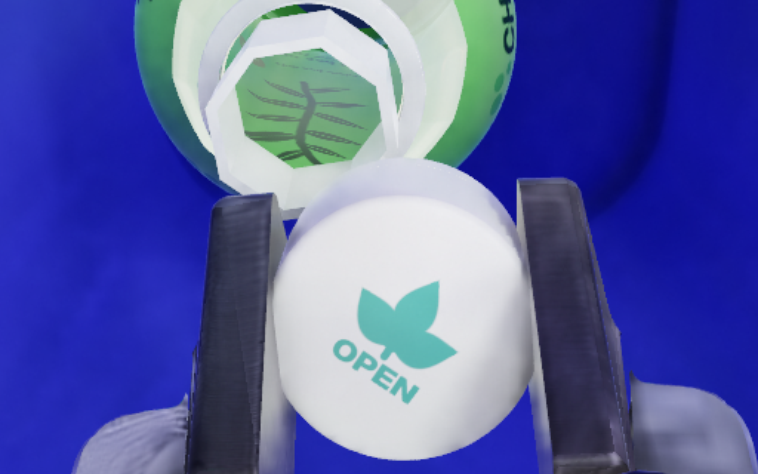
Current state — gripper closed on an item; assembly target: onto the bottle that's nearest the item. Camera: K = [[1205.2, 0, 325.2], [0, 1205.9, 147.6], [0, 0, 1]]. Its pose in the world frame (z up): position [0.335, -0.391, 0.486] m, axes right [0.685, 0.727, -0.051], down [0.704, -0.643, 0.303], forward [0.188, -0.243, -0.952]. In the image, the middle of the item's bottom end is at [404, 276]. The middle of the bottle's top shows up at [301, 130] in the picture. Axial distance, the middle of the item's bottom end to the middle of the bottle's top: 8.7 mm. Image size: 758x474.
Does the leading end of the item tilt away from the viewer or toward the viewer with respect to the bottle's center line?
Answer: away
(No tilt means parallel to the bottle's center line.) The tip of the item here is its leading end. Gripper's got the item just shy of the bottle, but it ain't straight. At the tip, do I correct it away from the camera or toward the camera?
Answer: Toward
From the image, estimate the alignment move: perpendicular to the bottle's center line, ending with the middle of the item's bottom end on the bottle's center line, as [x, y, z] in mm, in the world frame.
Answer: [-20.6, 1.3, 0.0]
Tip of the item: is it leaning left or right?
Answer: Right.
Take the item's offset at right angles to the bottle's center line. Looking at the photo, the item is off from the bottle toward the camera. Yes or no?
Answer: No
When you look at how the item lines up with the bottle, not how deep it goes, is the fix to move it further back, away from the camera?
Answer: No
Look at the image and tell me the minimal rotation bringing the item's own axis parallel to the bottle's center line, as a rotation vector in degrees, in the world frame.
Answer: [4, 7, 0]
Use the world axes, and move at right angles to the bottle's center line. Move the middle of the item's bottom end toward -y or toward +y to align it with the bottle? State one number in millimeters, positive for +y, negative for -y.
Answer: 1
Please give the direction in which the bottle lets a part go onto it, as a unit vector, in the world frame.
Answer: [0.00, 0.00, -1.00]
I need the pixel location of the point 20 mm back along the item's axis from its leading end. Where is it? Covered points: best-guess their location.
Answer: [401, 329]
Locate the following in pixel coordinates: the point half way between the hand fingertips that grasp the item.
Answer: [400, 235]
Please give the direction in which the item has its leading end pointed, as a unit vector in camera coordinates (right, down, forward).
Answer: [0.08, -0.18, 0.98]
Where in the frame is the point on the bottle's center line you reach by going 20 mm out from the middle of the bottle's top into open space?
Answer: [288, 182]
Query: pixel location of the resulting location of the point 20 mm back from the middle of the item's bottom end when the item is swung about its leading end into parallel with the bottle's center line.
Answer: [406, 352]
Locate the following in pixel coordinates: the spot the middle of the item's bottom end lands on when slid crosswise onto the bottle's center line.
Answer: [296, 151]
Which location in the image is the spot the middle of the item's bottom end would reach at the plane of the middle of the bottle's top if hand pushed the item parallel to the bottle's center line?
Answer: [403, 249]
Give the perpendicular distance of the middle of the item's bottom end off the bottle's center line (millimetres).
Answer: 21 mm
